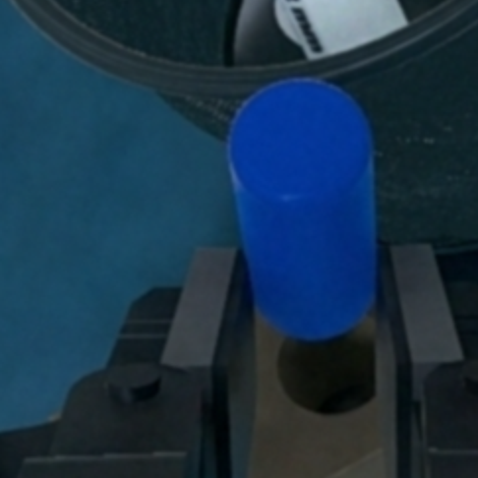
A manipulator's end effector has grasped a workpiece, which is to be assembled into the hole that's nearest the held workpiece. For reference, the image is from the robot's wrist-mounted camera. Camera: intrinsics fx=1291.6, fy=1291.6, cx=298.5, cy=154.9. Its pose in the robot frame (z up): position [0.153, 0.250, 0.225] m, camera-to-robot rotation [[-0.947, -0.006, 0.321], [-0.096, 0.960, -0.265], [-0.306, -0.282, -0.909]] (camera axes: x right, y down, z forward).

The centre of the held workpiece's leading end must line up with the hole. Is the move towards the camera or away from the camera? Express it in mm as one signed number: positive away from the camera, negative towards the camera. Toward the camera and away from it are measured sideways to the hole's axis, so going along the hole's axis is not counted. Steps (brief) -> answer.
Leading end at (313, 279), hole at (334, 360)
Gap along the axis ≈ 26.5 mm
Pushed straight in, it lands at (347, 372)
Its miss has a component of 16.6 px towards the camera
Scale that way ≈ 6.08 px/mm
Offset = 16.6 / 6.08 = 2.7 mm
=> 2.7
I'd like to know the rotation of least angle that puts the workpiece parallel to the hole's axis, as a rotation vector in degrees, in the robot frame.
[10, 10, 4]
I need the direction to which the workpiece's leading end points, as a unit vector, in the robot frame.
[0.25, 0.16, -0.96]
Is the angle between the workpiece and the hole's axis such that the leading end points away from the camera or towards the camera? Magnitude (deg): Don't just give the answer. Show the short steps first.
Leading end at (313, 279)
30 mm back along its center line: (304, 186)
If it were straight, that would be at (262, 139)
The difference has a component of 52.0 px towards the camera
At about 7.17 px/mm, that's 52.0 / 7.17 = 7.3 mm
Its back end leans asin(7.3 / 30) = 14° that way, so its leading end points away from the camera
=> Away, 14°
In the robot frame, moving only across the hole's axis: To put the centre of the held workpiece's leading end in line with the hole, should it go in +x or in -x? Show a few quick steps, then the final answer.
Move right ≈ -1.2 mm, along [-0.88, -0.43, -0.21]
Move away from the camera ≈ 2.7 mm, along [0.48, -0.84, -0.27]
x: -1.2 × -0.88 + 2.7 × 0.48 = 2.4 mm
=> +x
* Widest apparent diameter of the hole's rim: 118 px
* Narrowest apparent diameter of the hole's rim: 104 px
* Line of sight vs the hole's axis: 29°
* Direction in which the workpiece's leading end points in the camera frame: [0.04, 0.42, 0.91]
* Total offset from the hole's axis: 3.0 mm
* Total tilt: 15°
